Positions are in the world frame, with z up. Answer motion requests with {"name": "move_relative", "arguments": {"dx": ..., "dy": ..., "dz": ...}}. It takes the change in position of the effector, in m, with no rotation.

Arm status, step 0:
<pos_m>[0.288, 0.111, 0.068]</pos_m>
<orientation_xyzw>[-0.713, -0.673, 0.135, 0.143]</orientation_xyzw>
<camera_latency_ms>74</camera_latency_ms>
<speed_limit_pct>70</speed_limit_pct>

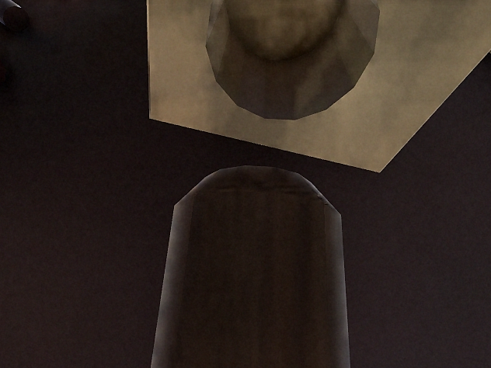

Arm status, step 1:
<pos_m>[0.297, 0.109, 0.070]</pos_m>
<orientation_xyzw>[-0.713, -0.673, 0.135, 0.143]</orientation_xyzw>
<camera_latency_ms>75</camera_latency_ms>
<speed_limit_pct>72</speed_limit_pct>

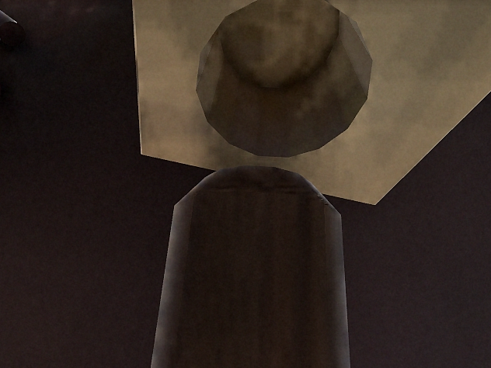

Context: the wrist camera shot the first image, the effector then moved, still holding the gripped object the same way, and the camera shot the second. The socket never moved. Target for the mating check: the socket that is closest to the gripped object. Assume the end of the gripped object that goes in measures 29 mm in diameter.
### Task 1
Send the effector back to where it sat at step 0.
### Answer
{"name": "move_relative", "arguments": {"dx": -0.009, "dy": 0.002, "dz": -0.002}}

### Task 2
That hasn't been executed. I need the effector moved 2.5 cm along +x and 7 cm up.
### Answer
{"name": "move_relative", "arguments": {"dx": 0.025, "dy": 0.000, "dz": 0.070}}
